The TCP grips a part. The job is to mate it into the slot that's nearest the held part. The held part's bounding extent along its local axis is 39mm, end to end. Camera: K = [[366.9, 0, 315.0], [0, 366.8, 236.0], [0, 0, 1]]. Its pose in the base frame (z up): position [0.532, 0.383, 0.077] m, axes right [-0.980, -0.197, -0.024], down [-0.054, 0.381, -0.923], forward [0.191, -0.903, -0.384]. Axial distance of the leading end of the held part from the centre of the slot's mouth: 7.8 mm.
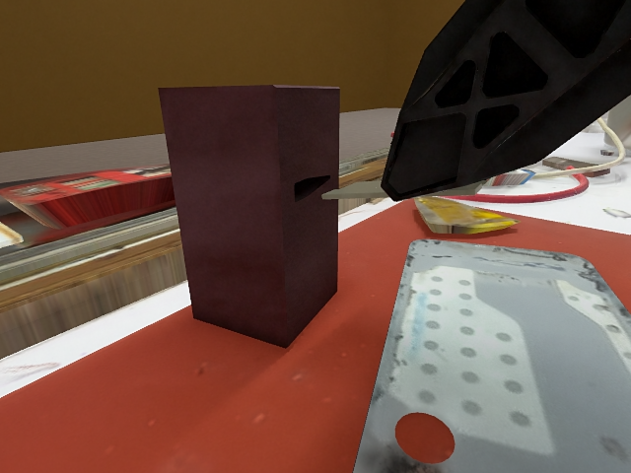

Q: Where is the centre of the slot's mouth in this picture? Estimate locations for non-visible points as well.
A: [314, 184]
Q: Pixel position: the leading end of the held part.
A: [340, 189]
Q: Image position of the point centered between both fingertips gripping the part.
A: [403, 184]
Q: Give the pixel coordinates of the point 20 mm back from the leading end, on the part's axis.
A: [405, 186]
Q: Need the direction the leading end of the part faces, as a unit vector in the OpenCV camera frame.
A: [-0.81, -0.04, 0.59]
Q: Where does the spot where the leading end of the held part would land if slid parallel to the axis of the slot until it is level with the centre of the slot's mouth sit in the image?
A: [316, 186]
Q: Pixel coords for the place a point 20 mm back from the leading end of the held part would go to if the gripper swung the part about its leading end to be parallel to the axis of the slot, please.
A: [409, 196]
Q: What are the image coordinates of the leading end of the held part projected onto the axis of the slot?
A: [338, 186]
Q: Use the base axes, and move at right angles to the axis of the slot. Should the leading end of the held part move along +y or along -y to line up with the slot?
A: +y
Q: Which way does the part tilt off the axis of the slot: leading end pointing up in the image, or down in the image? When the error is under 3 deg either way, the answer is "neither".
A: Down
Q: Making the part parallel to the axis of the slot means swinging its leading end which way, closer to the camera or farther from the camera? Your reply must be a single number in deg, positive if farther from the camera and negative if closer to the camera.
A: -10
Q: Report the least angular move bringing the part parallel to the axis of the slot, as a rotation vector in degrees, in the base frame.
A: [-3, -10, 8]
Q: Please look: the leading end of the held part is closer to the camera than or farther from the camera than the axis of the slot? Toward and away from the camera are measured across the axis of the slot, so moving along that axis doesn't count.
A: Farther
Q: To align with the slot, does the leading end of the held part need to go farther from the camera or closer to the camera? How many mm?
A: 2 mm closer
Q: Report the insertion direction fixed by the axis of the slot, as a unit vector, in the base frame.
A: [0.96, -0.26, 0.00]
